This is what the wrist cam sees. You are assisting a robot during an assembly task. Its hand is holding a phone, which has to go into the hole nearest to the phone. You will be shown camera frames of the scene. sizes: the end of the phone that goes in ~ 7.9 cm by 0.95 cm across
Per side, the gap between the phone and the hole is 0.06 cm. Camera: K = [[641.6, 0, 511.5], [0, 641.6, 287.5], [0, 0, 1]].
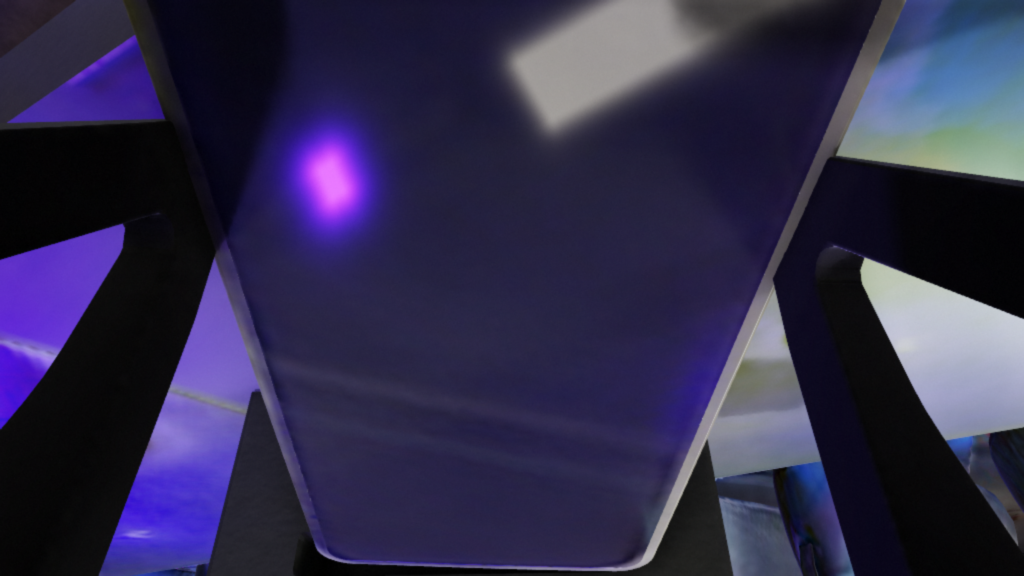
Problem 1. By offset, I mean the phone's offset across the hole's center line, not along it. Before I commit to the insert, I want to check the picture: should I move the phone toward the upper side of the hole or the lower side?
Move it toward the upper side in the picture.

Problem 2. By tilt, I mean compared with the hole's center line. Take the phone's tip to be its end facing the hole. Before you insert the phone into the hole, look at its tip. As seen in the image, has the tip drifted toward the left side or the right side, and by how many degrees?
The left side, 5 degrees

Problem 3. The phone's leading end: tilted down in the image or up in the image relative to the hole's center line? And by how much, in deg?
Down, 12°

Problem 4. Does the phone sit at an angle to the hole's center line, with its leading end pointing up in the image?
No

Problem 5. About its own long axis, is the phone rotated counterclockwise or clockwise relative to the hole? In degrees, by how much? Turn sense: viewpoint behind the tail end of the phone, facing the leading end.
Clockwise, 1°
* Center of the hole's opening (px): [453, 551]
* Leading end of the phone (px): [485, 551]
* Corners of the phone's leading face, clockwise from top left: [345, 528], [624, 537], [629, 574], [337, 566]
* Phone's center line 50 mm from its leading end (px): [491, 433]
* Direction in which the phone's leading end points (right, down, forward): [-0.05, 0.73, 0.68]
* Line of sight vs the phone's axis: 25°

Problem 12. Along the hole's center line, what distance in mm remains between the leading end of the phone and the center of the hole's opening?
Unclear from nearly end-on: probably 0 to 15 mm. A side view would settle it.
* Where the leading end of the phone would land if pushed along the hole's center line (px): [486, 554]
